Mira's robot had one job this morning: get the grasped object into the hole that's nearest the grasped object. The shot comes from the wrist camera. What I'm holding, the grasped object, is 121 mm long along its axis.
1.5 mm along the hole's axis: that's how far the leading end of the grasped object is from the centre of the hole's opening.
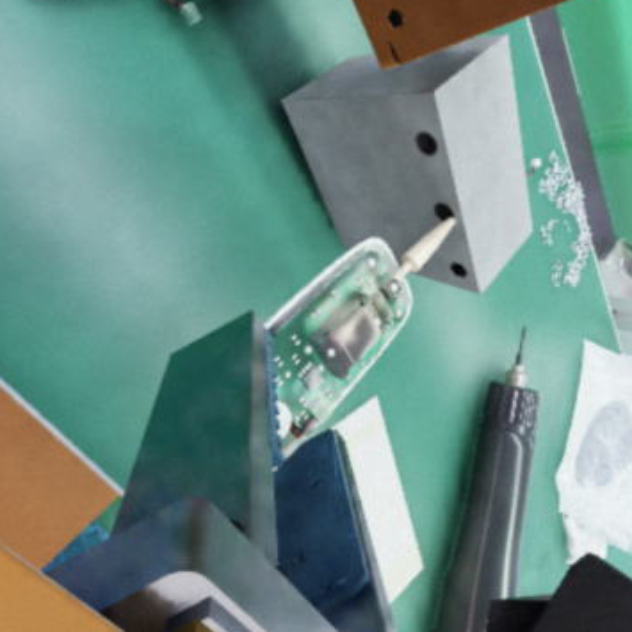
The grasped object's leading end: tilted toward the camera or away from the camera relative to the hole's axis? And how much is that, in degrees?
1° away
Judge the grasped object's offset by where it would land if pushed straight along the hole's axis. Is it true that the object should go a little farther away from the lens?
Yes
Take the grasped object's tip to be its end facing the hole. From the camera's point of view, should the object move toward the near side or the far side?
Toward the far side.
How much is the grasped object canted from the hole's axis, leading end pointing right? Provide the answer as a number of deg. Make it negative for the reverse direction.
0
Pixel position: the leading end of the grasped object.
[451, 220]
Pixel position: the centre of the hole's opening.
[444, 212]
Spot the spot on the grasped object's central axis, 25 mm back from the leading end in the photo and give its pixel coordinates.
[408, 264]
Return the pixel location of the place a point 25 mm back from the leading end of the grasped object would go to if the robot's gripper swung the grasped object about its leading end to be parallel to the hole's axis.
[408, 265]
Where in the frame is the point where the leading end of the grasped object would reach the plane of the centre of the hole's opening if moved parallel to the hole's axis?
[454, 218]
